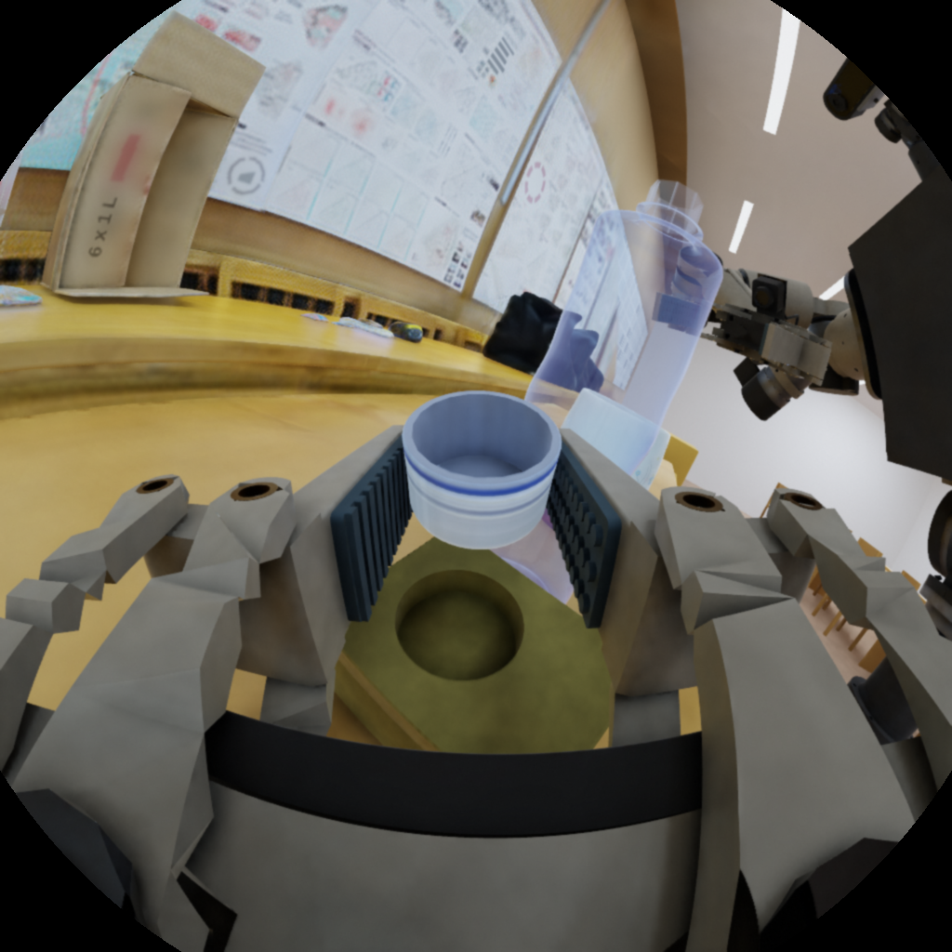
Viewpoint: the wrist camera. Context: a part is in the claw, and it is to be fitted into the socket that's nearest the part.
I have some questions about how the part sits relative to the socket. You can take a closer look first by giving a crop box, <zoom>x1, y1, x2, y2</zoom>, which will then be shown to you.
<zoom>330, 280, 700, 650</zoom>
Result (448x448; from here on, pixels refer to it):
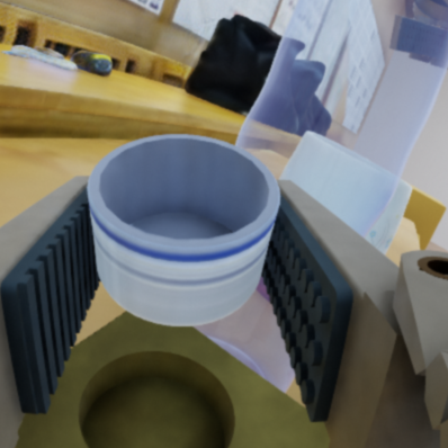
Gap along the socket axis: 34.2 mm
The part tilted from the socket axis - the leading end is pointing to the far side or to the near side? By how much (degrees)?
Far side, 4.1 degrees
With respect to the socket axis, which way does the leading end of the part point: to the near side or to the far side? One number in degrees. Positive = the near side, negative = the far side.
-4.1
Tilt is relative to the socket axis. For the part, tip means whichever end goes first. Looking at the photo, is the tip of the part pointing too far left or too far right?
It's pointing too far right.
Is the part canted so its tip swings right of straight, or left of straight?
Right
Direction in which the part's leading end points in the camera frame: [-0.04, 0.74, 0.68]
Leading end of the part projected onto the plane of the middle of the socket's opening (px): (163, 362)
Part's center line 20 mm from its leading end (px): (184, 185)
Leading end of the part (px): (178, 264)
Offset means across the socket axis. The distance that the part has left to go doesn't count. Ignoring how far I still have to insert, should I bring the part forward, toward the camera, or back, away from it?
I should bring it forward.
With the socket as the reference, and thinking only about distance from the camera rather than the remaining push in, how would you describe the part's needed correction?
Closer to the camera
